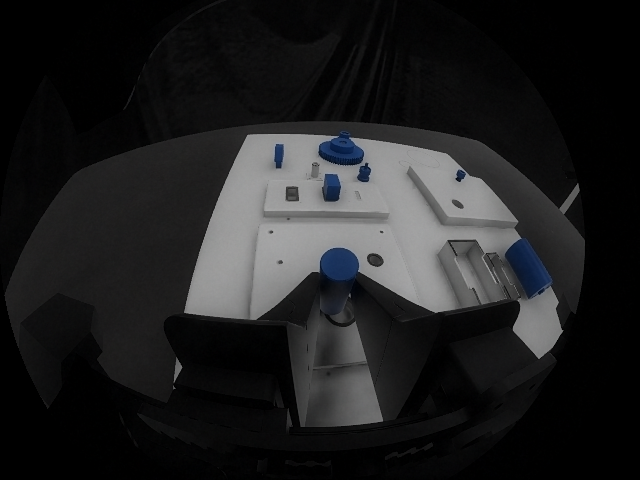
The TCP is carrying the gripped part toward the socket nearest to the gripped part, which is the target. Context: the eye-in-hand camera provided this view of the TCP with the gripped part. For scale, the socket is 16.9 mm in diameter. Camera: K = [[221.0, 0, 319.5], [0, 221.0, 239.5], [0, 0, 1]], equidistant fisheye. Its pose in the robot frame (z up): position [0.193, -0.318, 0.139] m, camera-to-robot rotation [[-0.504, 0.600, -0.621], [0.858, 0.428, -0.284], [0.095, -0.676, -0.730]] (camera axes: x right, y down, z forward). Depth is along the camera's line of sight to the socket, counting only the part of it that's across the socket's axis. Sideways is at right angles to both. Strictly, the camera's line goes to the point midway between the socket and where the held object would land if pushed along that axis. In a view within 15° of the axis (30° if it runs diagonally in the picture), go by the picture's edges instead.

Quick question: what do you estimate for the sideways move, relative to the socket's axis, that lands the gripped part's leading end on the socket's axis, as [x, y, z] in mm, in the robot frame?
[0.1, 7.4, 0.0]

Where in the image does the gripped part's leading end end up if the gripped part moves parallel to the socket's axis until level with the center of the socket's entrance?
[331, 304]

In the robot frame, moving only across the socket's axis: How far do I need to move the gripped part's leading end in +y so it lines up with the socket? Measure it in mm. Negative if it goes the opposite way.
7.4

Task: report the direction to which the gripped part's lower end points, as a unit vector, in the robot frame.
[-0.16, 0.00, -0.99]

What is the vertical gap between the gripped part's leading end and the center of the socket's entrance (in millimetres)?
2.5

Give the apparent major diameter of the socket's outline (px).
28

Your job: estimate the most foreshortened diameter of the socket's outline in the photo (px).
25

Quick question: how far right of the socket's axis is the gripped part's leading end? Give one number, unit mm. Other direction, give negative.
-7.3

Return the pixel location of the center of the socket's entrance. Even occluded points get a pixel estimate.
[341, 310]

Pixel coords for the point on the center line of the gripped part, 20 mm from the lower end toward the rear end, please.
[334, 290]

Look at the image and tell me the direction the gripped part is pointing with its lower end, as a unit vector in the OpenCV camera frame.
[-0.02, 0.57, 0.82]

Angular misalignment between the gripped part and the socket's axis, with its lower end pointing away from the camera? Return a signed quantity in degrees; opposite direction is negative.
9

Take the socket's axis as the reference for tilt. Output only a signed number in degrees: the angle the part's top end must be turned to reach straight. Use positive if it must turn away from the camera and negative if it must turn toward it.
9

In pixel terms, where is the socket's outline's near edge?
[337, 322]

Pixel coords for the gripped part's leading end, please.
[331, 302]

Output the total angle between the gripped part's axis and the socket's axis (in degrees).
9
